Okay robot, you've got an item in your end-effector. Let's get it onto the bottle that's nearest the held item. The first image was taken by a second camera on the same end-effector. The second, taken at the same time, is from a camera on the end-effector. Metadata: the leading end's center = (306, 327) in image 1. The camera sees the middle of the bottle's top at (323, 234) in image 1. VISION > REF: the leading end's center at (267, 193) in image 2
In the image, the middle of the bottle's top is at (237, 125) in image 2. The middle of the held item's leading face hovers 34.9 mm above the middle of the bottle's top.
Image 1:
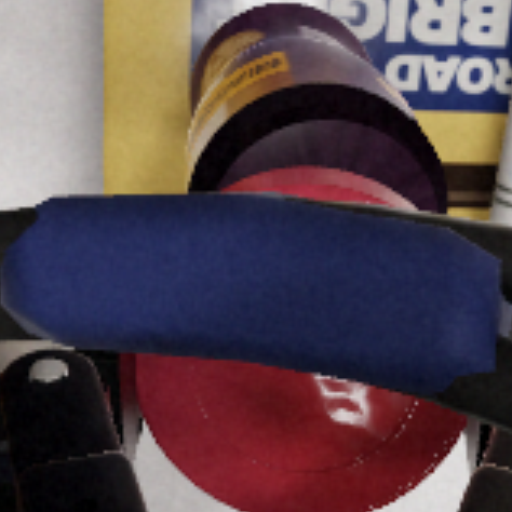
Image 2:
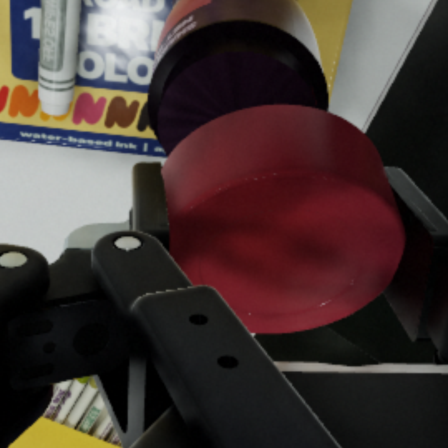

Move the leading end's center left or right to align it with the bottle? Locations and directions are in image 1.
right
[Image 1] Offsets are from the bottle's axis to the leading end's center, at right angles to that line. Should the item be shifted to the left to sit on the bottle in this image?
No
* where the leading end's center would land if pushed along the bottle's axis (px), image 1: (289, 248)
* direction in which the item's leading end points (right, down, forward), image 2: [0.02, -0.66, 0.75]
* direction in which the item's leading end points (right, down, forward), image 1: [0.02, -0.23, 0.97]
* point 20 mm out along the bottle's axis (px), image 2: (237, 165)
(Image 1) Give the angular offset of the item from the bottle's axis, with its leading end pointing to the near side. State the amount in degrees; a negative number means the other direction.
-11.3
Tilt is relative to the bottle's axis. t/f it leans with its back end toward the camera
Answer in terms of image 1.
true
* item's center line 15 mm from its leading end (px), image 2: (276, 244)
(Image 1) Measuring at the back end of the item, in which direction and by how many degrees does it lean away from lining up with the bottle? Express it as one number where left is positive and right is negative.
+2.5°
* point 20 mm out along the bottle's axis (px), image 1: (335, 275)
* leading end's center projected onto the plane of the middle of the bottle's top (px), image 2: (261, 118)
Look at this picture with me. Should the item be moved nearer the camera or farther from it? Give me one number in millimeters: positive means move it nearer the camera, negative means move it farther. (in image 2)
-1.6 mm
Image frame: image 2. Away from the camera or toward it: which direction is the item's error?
Toward the camera.
